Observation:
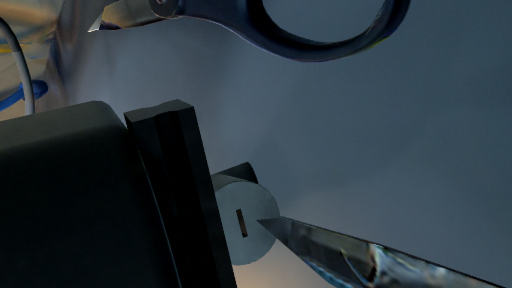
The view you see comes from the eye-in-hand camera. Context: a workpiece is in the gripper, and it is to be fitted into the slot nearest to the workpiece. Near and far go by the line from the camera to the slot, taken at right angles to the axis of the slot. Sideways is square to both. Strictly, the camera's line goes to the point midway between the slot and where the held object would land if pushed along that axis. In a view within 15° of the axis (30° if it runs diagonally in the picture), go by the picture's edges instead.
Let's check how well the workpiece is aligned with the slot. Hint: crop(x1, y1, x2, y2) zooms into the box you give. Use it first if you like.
crop(210, 180, 310, 280)
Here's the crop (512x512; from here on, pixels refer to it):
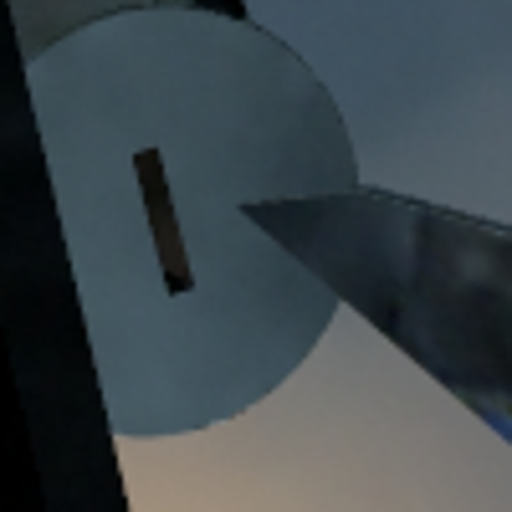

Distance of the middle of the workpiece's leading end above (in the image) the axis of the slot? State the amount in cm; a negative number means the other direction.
0.35

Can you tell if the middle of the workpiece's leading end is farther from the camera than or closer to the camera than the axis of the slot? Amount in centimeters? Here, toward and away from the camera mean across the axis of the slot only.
farther, 0.32 cm

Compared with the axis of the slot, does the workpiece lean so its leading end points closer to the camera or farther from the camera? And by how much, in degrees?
closer, 9 deg

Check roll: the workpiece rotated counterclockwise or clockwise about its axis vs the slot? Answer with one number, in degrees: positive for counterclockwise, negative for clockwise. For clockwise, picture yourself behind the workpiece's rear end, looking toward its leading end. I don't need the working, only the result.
-14

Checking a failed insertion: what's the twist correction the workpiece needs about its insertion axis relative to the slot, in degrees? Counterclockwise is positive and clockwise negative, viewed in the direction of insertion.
14°
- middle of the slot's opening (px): (163, 221)
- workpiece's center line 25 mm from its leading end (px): (431, 283)
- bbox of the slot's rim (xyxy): [131, 145, 194, 297]
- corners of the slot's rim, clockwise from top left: (131, 154), (157, 145), (194, 287), (168, 297)
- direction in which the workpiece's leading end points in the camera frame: [-0.50, -0.10, 0.86]
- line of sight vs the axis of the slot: 22 deg
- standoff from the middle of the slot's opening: 0.48 cm
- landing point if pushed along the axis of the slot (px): (218, 193)
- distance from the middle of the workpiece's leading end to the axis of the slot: 0.48 cm
